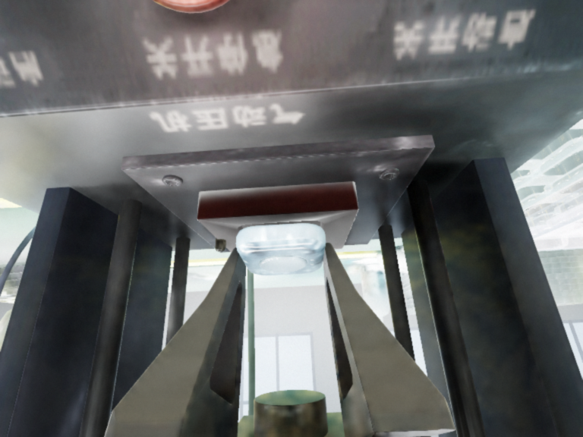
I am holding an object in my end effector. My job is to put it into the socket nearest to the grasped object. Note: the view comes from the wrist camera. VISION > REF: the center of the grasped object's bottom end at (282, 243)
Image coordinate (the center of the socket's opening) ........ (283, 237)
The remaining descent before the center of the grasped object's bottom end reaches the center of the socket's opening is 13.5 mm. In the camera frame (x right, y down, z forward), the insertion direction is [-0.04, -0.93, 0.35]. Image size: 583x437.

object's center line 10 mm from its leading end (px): (283, 263)
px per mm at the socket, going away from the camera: 0.5
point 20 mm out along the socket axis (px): (284, 269)
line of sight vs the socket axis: 73°
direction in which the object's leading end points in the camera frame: [-0.04, -0.89, 0.46]
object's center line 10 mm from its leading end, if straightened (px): (283, 263)
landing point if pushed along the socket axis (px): (281, 217)
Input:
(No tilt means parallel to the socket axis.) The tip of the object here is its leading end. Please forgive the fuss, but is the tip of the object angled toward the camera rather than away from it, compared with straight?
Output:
No
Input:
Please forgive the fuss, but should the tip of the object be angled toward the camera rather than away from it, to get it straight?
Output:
Yes
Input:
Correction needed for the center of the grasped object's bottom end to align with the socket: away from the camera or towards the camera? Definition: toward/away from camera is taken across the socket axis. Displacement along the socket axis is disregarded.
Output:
away
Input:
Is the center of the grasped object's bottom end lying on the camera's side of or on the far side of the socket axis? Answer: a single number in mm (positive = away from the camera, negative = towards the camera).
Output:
-33.6
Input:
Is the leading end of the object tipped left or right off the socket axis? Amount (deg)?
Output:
0°
